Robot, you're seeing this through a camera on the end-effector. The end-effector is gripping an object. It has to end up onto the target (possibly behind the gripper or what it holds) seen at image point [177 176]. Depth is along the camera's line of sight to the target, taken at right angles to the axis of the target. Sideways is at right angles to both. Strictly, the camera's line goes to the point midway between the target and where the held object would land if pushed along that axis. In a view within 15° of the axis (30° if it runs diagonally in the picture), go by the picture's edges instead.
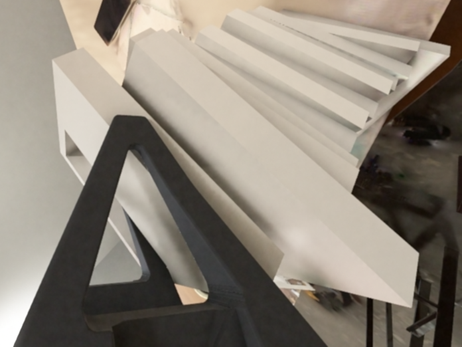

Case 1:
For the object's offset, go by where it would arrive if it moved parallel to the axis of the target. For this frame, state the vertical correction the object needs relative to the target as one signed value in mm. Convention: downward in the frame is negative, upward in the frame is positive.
-21.8 mm
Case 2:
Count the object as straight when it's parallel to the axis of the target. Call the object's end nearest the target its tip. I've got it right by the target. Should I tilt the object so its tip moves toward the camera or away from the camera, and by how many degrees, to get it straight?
Tip toward the camera, 4°
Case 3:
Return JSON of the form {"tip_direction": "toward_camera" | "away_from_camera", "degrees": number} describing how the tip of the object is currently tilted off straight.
{"tip_direction": "away_from_camera", "degrees": 4}
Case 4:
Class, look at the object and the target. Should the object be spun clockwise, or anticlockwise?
clockwise
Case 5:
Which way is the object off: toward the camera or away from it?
Away from the camera, 14.5 mm.
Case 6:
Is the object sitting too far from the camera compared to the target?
Yes
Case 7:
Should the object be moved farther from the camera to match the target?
No
